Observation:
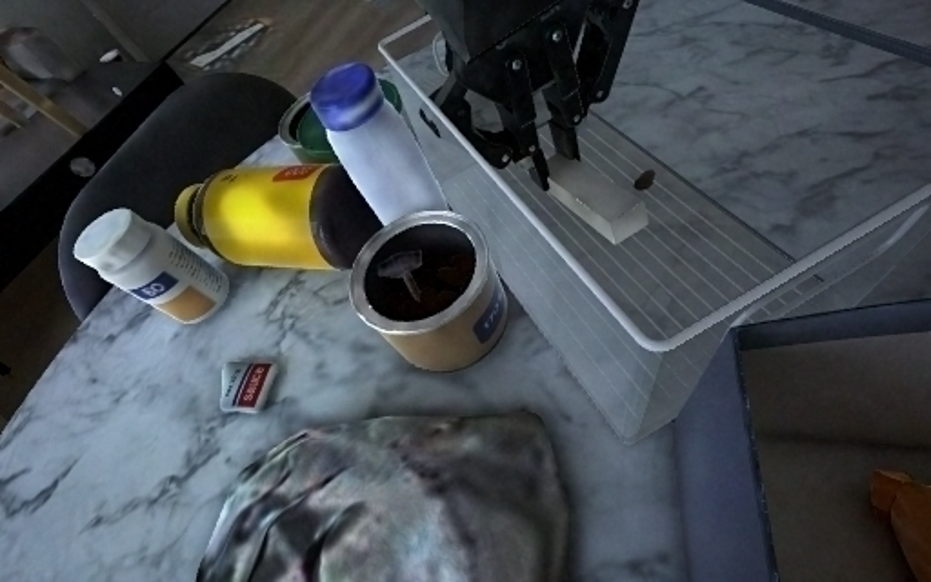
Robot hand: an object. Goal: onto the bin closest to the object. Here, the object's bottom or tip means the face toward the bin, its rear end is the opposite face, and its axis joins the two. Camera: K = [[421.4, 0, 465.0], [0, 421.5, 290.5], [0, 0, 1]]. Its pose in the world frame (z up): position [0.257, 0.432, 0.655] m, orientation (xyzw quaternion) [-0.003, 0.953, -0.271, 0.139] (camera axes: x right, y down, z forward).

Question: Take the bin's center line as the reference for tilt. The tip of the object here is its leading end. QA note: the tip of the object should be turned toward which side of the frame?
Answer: Left
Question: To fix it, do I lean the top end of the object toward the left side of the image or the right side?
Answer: Right side
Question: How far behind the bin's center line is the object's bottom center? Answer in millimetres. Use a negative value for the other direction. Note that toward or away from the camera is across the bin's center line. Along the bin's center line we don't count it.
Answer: 8
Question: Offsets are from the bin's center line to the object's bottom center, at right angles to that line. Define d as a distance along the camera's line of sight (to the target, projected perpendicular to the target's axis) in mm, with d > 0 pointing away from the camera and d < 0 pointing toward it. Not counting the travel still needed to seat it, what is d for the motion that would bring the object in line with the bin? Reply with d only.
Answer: -8
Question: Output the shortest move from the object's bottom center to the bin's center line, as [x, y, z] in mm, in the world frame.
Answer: [-4.1, 8.6, 0.0]
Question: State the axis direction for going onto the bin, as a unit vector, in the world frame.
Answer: [0.00, 0.00, -1.00]
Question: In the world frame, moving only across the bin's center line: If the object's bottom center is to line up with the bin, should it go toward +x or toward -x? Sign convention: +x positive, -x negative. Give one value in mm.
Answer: -4
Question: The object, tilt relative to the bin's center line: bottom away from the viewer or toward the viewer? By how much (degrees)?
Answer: Toward, 10 deg
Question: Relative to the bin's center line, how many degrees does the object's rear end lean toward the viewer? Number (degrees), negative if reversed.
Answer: -10
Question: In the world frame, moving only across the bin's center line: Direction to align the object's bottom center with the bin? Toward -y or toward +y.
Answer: +y
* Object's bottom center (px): (588, 202)
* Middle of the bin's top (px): (596, 230)
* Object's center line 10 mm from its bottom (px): (584, 191)
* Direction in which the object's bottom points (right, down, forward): [0.43, 0.63, 0.64]
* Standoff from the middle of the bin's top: 19 mm
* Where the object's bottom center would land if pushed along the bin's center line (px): (589, 221)
